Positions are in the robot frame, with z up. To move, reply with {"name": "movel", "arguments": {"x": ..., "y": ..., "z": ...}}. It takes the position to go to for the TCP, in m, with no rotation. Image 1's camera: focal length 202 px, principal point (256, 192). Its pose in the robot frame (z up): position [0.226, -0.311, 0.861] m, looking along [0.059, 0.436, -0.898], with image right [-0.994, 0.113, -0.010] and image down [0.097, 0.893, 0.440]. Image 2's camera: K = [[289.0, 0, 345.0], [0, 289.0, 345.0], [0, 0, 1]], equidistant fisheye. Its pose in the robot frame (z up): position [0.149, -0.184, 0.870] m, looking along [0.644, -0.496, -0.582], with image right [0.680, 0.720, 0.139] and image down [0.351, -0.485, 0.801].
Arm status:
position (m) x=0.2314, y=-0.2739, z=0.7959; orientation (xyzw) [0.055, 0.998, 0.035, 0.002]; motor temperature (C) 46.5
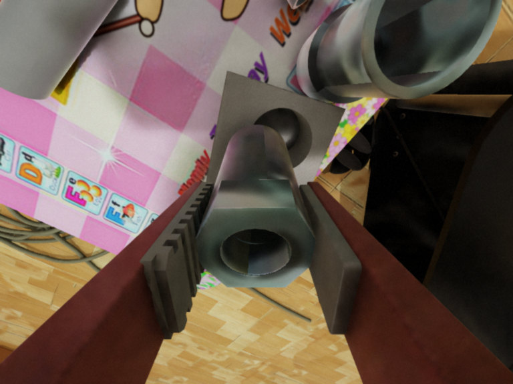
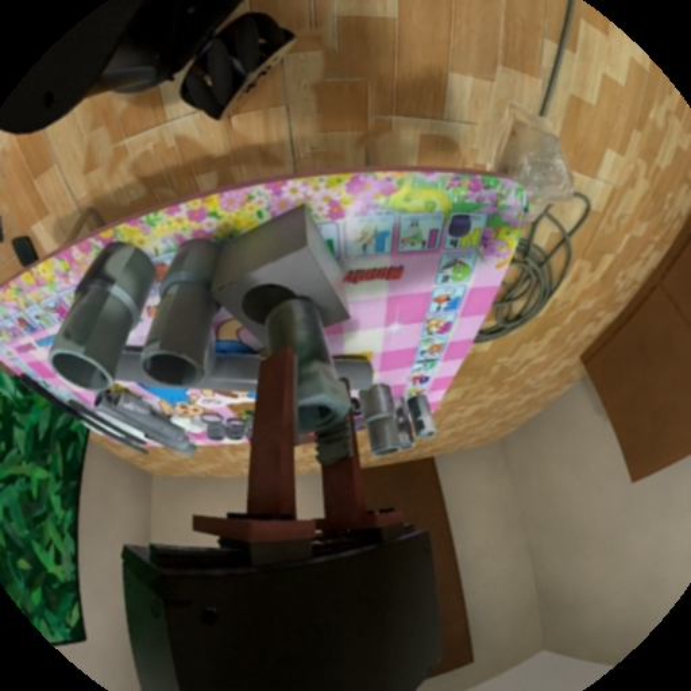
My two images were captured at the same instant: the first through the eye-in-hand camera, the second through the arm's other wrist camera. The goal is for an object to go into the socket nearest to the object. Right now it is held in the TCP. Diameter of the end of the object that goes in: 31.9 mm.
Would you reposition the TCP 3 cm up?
{"name": "movel", "arguments": {"x": 0.2314, "y": -0.2739, "z": 0.8259}}
